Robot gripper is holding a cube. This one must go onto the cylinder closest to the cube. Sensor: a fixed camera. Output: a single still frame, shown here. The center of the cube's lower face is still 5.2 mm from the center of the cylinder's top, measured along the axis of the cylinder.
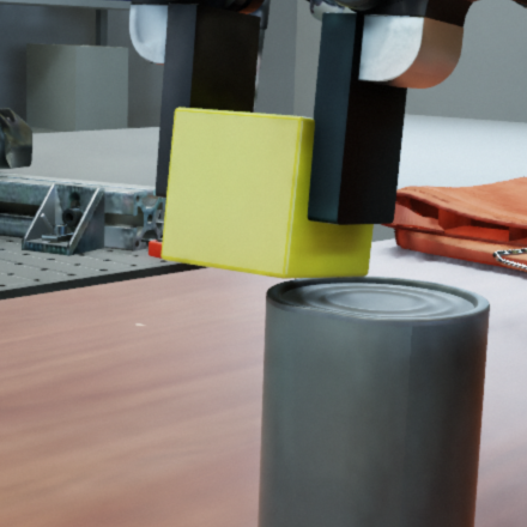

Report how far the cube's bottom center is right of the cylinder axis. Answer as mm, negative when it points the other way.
-22
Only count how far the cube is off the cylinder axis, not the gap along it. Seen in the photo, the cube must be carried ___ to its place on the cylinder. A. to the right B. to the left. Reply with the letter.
A
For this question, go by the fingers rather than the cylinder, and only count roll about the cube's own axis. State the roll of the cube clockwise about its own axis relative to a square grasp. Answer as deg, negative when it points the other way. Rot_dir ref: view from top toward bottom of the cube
0
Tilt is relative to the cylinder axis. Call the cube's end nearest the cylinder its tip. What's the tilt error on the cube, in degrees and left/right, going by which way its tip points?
3° left
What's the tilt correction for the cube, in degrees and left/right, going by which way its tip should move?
3° right
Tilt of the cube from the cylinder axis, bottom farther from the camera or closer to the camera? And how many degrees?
6° closer
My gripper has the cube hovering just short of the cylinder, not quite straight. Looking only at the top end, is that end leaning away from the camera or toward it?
Away from the camera.
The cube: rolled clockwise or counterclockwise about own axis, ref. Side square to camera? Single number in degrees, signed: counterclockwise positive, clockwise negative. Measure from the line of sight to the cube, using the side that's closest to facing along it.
-34
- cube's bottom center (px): (266, 268)
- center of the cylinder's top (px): (377, 299)
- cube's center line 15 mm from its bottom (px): (274, 190)
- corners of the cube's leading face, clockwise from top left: (158, 259), (250, 259), (369, 277), (285, 279)
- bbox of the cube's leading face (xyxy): [158, 259, 369, 279]
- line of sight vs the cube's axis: 85°
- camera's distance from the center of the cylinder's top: 24.5 cm
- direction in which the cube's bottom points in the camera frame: [-0.10, 0.99, 0.07]
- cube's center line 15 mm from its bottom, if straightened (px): (269, 191)
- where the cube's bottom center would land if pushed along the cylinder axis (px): (265, 294)
